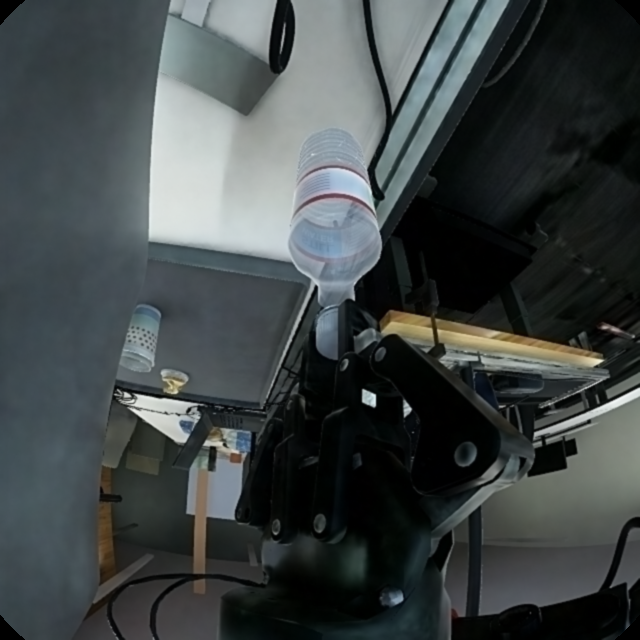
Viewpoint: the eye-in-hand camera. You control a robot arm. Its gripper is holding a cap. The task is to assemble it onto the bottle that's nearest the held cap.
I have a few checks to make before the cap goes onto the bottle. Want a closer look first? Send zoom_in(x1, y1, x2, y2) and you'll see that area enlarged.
zoom_in(260, 230, 390, 360)
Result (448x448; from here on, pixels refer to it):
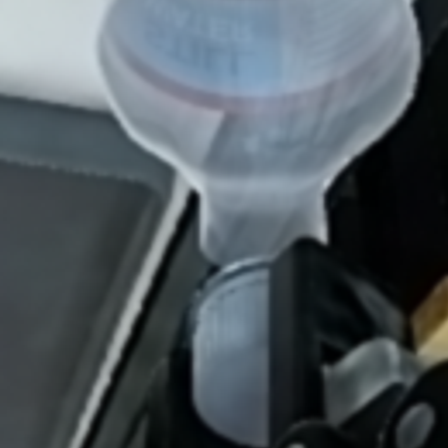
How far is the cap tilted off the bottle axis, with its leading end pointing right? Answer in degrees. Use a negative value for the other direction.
-1
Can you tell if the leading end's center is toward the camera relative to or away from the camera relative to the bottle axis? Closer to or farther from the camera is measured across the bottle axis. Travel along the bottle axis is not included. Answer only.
toward
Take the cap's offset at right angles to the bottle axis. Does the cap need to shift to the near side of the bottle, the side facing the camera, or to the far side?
far
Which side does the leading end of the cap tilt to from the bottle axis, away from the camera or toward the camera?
away
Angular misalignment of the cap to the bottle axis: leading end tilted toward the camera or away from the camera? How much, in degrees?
13° away
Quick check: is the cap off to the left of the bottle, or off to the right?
It's off to the right.
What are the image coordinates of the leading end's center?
[276, 318]
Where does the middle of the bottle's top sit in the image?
[261, 187]
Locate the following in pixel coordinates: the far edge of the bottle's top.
[263, 225]
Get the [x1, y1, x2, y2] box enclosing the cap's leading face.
[188, 253, 363, 375]
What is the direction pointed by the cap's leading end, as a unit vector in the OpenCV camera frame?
[0.01, -0.71, 0.70]
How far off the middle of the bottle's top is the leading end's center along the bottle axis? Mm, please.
34.6 mm
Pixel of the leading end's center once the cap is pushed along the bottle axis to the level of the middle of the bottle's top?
[270, 148]
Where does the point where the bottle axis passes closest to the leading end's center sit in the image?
[266, 353]
